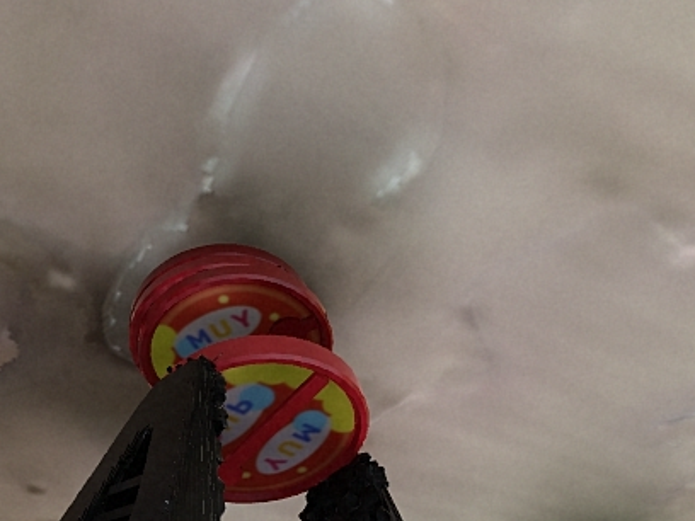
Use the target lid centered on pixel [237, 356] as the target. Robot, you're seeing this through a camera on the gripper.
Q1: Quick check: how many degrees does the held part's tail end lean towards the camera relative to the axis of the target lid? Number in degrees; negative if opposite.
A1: 1
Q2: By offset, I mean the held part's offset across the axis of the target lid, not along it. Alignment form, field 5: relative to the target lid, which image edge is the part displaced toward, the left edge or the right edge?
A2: Right edge
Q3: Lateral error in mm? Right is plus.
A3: 3.1 mm
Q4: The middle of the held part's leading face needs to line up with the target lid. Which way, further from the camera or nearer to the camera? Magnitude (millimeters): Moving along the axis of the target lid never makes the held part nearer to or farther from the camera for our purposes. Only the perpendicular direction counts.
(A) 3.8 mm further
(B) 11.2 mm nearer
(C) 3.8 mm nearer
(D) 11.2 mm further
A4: C
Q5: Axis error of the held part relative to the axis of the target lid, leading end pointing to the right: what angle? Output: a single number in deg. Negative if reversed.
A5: 0
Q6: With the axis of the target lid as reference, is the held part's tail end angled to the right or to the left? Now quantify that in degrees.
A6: 0 degrees
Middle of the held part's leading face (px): (256,417)
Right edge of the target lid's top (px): (334,345)
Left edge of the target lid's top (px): (138,368)
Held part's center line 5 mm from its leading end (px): (259,434)
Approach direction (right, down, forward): [-0.10, -0.59, 0.80]
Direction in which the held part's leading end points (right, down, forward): [-0.10, -0.58, 0.81]
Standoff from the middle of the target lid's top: 17.2 mm
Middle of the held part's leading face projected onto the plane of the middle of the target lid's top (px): (250,366)
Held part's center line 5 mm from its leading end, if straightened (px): (259,435)
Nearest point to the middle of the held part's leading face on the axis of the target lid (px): (242,408)
